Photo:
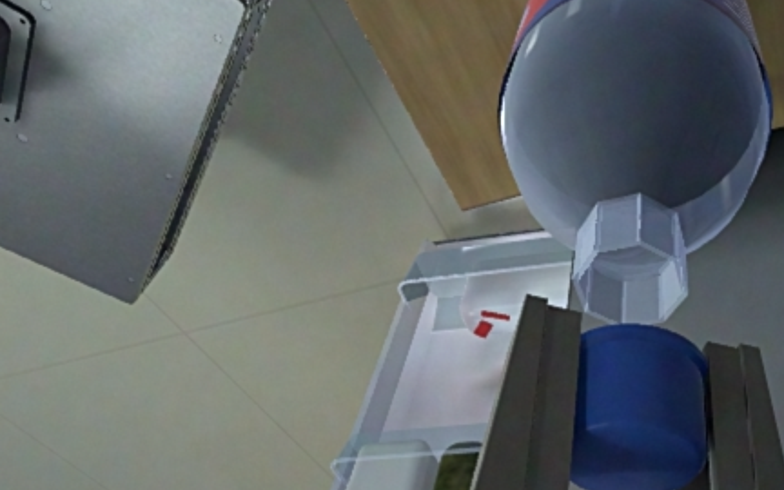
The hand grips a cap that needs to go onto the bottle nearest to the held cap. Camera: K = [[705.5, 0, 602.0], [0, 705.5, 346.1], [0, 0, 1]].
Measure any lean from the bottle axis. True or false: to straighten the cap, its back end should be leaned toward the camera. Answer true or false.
true
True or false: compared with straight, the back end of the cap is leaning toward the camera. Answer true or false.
false
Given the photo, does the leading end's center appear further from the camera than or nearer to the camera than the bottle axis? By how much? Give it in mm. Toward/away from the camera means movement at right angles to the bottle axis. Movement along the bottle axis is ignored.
Further, 3.9 mm
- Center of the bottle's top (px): (630, 287)
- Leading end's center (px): (630, 374)
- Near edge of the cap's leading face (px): (631, 323)
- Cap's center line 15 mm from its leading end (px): (629, 432)
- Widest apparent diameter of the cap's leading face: 156 px
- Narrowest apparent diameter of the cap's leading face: 93 px
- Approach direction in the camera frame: [0.04, -0.71, 0.70]
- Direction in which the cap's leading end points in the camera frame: [0.04, -0.78, 0.63]
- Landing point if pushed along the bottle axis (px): (631, 299)
